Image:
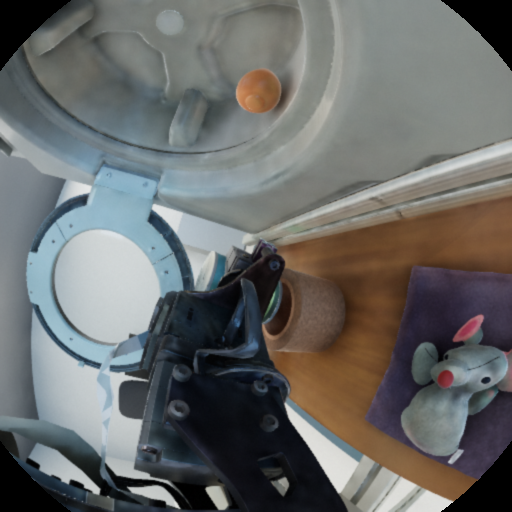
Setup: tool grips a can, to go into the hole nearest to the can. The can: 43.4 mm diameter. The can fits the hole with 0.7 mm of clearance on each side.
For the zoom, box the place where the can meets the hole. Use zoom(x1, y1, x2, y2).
zoom(180, 250, 320, 390)
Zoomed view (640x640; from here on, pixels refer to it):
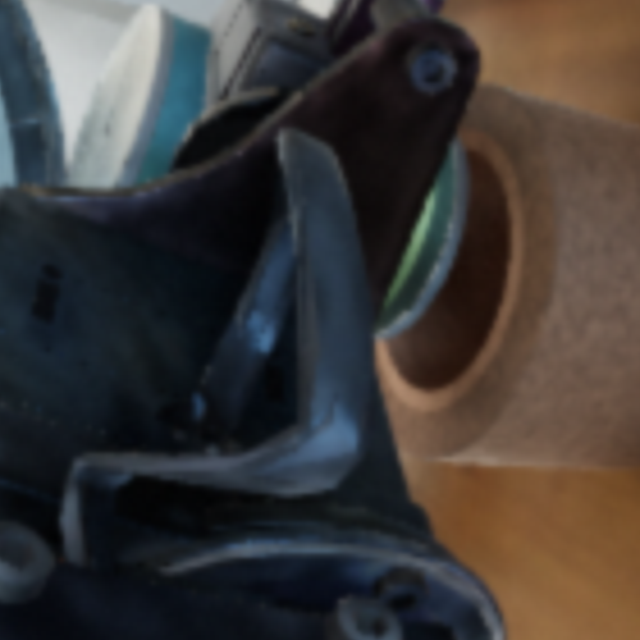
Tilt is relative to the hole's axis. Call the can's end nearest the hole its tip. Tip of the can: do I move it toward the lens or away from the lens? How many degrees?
Toward the lens, 3°
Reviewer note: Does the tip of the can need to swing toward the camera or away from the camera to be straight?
The tip needs to swing 3° toward the camera.
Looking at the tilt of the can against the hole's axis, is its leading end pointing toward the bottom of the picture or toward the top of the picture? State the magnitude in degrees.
down, 5 deg
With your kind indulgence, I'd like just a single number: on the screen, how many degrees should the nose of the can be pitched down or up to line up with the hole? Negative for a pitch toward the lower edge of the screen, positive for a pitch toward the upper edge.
+5°
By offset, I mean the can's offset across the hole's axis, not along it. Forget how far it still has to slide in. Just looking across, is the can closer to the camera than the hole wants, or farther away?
farther away
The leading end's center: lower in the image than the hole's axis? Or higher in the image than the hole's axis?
higher
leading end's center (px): [398, 227]
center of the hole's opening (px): [439, 268]
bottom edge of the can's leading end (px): [364, 339]
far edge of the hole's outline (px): [385, 256]
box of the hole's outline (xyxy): [380, 148, 510, 391]
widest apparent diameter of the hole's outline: 247 px
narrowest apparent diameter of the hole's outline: 123 px
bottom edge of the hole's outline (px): [414, 388]
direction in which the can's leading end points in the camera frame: [0.85, 0.36, 0.39]
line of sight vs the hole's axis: 60 deg
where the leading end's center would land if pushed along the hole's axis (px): [426, 233]
